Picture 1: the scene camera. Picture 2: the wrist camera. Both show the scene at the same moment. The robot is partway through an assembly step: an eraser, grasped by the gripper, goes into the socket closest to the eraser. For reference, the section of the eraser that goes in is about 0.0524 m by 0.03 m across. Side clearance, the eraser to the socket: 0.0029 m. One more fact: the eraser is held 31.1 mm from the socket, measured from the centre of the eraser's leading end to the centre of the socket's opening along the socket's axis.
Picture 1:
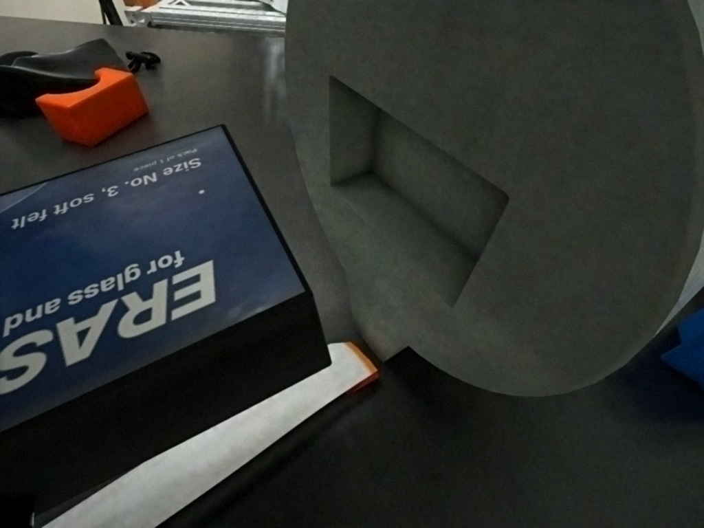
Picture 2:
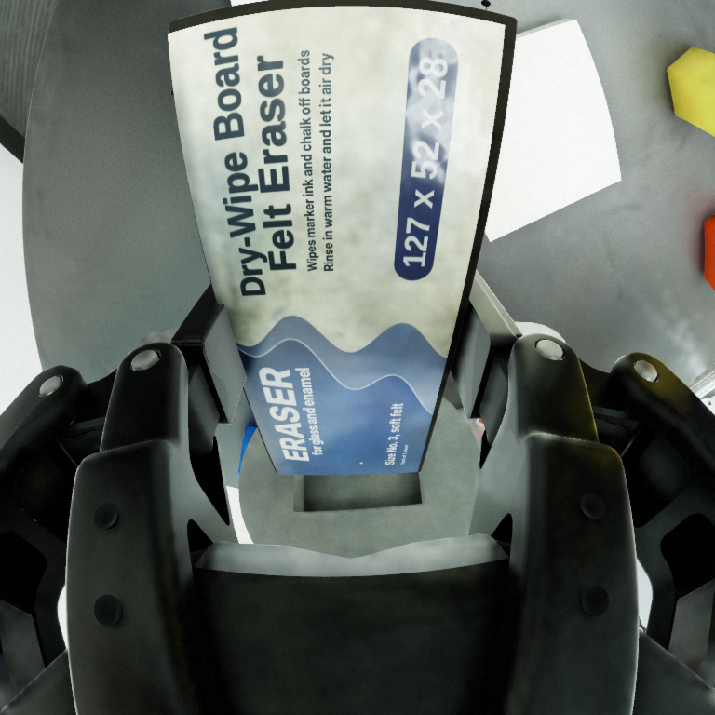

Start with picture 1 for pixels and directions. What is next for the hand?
Tilt the eraser's tail end 9 degrees closer to the camera, pivoting on its leading end. Then guide it straight in.
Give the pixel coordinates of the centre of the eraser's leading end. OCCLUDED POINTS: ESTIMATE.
[277, 239]
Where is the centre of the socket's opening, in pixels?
[389, 189]
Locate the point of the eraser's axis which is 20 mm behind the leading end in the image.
[185, 275]
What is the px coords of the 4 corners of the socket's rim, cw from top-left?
[328, 72], [511, 196], [453, 310], [330, 186]
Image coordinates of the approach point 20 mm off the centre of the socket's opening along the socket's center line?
[321, 218]
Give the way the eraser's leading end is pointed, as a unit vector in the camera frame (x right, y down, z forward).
[0.89, -0.39, 0.23]
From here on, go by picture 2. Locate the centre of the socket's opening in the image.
[357, 471]
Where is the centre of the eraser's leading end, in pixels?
[348, 440]
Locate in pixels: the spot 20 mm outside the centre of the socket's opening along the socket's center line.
[351, 454]
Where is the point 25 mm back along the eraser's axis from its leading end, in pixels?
[347, 399]
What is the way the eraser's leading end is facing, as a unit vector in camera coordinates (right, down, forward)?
[-0.01, 0.71, 0.71]
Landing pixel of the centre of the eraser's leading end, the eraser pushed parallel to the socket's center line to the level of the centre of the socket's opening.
[357, 469]
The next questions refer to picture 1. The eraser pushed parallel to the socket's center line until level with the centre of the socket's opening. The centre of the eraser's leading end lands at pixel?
[388, 192]
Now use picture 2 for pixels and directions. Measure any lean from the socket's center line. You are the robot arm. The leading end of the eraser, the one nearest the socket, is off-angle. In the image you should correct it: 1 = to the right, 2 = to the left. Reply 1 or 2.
1
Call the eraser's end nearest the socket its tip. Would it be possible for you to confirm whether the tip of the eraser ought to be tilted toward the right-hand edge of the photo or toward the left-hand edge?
It ought to be tilted toward the right-hand edge.
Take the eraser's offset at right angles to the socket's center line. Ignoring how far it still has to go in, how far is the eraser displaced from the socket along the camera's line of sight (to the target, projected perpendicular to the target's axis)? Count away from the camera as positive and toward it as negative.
+1 mm
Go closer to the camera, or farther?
Closer.
